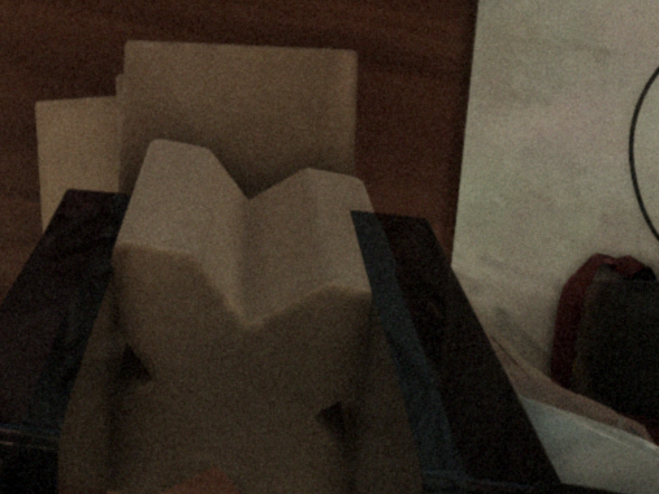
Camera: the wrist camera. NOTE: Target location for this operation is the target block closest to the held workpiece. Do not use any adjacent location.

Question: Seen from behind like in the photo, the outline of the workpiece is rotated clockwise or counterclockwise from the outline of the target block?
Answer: clockwise
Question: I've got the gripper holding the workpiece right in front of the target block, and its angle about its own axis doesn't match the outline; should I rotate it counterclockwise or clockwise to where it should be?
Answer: Rotate it 8° counterclockwise.
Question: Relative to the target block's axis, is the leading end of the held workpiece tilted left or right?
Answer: right
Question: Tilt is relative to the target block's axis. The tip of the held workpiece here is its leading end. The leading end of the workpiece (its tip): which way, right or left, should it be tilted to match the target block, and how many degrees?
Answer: Left, 4°
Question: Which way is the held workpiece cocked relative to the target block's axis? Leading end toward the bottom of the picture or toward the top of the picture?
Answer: up
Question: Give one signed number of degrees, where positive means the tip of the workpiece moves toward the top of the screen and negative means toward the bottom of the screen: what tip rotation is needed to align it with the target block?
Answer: -17
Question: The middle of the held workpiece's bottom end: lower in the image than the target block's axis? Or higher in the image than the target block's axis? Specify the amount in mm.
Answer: 10.0 mm lower
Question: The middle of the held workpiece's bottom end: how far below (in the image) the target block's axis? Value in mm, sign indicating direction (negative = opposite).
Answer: 10.0
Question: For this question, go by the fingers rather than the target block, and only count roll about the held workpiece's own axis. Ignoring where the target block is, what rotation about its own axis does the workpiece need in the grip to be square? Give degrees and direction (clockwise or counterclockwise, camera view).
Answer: 7° counterclockwise
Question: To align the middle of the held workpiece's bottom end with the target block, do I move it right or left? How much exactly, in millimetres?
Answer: 0.4 mm right
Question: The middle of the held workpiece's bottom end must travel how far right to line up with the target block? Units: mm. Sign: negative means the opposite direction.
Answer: 0.4
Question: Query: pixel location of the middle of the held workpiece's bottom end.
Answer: (236, 254)
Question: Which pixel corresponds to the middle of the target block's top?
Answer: (236, 160)
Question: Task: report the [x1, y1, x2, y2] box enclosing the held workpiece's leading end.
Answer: [118, 135, 366, 368]
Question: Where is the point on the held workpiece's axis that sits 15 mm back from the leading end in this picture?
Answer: (234, 329)
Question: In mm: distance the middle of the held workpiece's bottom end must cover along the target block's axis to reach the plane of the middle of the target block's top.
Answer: Can't tell exactly when looking along the axis: roughly 4 to 15 mm. A side view would help.
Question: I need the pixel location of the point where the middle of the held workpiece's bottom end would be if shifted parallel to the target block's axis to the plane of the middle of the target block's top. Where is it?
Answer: (232, 242)
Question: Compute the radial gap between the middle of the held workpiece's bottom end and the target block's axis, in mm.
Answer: 10.0
